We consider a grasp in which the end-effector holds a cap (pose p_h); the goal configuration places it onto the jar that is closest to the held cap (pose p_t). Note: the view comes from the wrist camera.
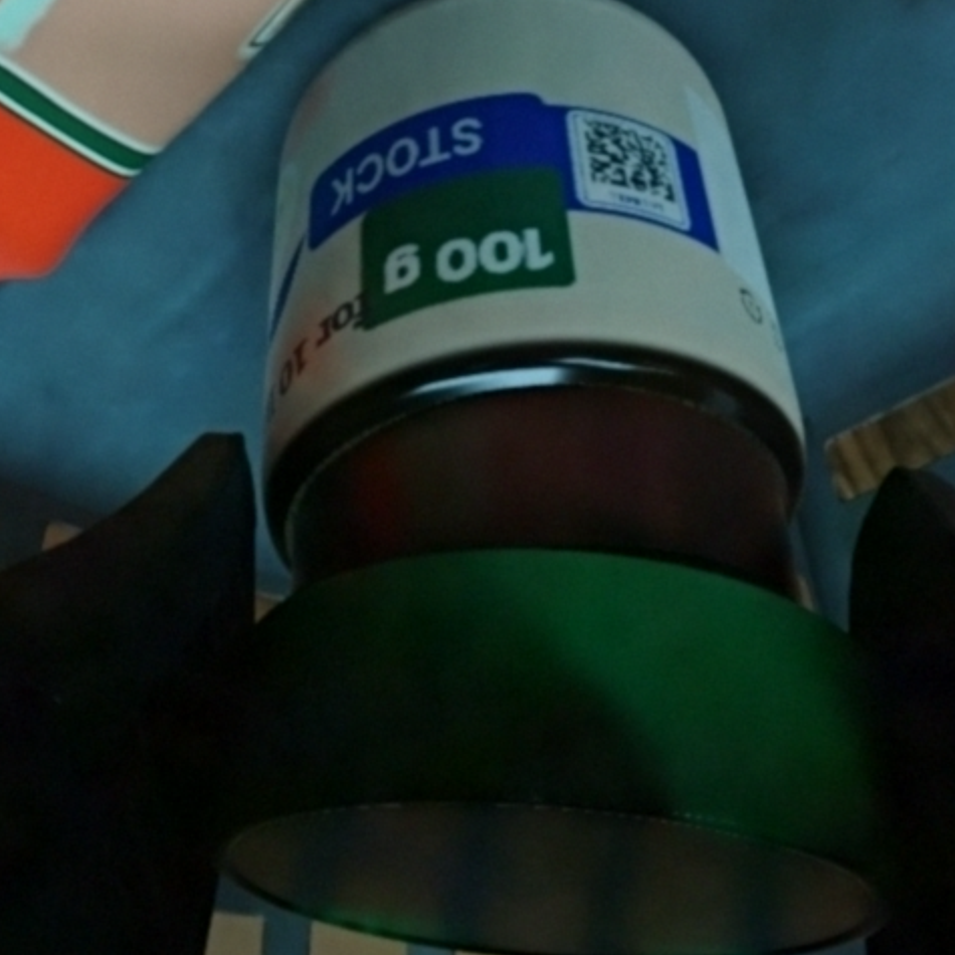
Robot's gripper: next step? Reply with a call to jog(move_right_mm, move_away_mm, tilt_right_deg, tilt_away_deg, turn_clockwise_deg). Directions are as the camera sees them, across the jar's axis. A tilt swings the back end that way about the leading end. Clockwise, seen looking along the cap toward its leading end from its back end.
jog(-0.5, 8.2, 8, 1, 0)
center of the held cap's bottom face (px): (554, 705)
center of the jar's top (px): (547, 675)
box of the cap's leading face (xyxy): [242, 546, 884, 803]
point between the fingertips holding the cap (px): (566, 510)
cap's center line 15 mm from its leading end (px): (546, 845)
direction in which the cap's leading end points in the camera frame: [0.09, -0.88, 0.46]
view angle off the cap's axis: 68°
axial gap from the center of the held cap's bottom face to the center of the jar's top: 0.70 cm
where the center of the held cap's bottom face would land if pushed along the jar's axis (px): (549, 645)
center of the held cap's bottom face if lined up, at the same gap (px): (552, 733)
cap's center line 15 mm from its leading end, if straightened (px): (567, 846)
